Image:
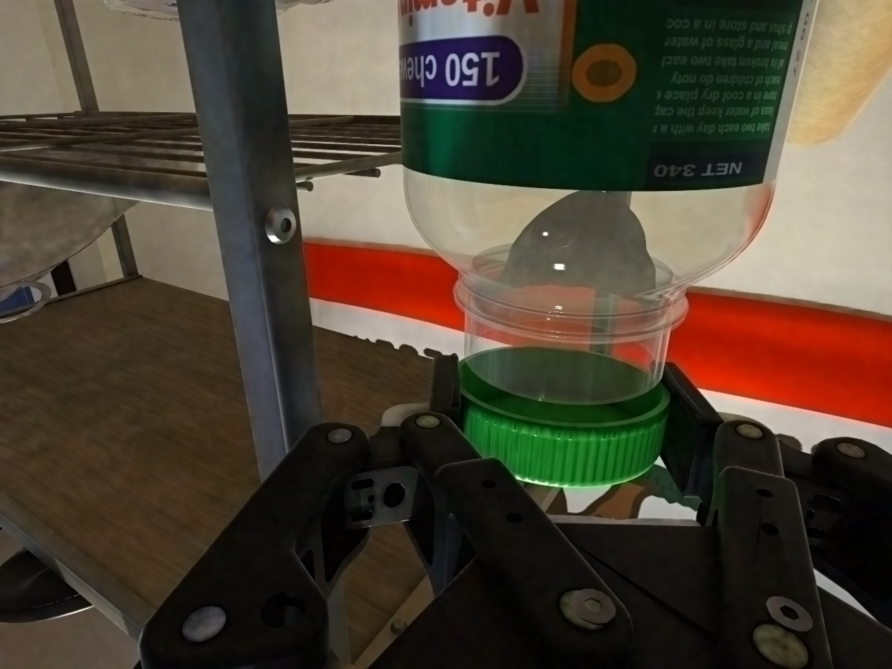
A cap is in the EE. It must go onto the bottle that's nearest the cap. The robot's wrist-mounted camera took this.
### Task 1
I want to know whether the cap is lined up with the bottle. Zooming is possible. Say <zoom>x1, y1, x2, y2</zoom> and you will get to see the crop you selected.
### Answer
<zoom>370, 220, 730, 580</zoom>
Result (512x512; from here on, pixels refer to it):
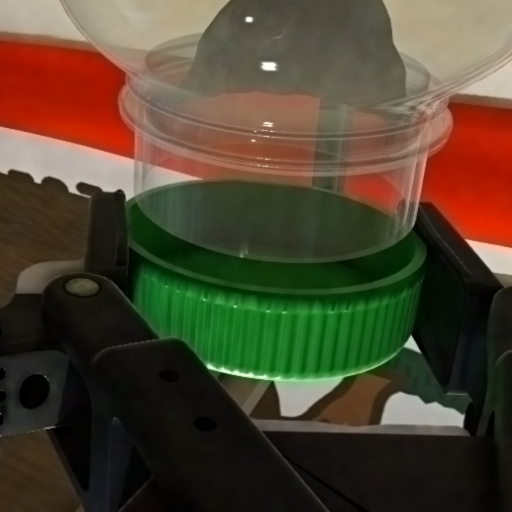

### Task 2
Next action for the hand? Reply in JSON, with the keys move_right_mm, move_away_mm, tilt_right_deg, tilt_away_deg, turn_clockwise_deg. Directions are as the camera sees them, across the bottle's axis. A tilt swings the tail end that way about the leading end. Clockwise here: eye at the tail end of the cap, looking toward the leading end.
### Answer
{"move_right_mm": 0.4, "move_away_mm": -6.2, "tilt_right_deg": 0, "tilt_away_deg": 7, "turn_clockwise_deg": 0}
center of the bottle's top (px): [270, 193]
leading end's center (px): [265, 225]
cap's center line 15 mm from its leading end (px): [259, 295]
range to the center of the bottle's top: 14.9 cm
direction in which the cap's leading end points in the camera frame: [0.03, -0.95, -0.30]
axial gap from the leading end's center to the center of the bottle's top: 10.0 mm
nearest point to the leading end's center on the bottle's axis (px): [266, 241]
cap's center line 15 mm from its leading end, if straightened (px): [260, 291]
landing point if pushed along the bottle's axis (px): [270, 179]
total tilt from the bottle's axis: 7°
